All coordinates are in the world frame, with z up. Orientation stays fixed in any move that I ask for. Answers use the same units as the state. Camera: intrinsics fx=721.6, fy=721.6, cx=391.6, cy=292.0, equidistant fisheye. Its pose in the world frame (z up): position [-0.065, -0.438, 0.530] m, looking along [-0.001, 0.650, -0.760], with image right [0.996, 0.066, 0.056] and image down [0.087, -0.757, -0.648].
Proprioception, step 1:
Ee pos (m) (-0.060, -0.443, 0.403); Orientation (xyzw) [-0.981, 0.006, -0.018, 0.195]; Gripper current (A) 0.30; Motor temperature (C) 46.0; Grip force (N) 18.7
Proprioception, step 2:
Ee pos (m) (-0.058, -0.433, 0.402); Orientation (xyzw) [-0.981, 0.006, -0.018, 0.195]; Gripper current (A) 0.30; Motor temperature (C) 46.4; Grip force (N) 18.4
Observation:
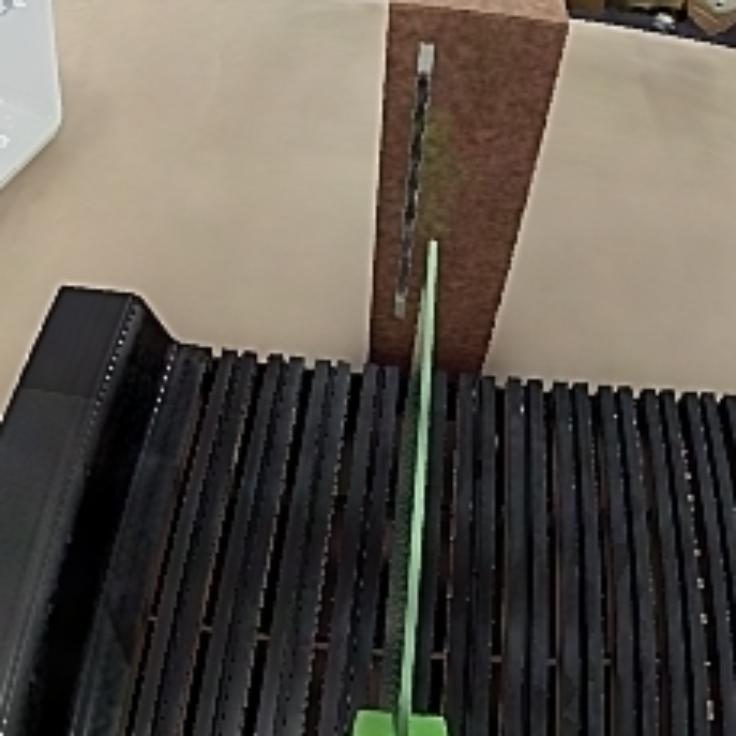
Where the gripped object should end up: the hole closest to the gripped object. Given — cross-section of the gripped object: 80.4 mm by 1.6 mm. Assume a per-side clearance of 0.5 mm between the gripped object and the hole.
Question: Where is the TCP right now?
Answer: (-0.058, -0.433, 0.402)
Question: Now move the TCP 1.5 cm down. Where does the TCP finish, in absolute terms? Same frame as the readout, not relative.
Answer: (-0.058, -0.433, 0.387)
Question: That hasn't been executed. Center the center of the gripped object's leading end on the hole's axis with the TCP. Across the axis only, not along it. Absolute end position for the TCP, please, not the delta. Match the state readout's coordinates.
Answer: (-0.063, -0.433, 0.424)
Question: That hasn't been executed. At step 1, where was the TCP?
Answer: (-0.060, -0.443, 0.403)
